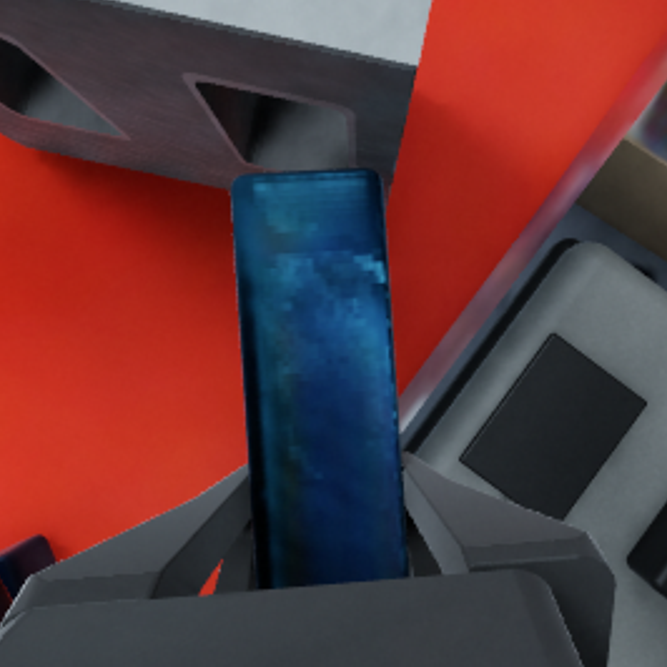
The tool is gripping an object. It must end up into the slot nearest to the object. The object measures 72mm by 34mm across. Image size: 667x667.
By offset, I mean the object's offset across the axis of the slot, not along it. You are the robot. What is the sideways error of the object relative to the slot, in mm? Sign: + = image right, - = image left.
+10 mm
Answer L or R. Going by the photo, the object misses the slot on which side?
R
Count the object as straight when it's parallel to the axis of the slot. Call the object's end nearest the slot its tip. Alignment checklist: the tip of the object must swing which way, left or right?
right
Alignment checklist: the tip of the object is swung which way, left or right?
left
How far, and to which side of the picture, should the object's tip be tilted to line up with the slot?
15° to the right
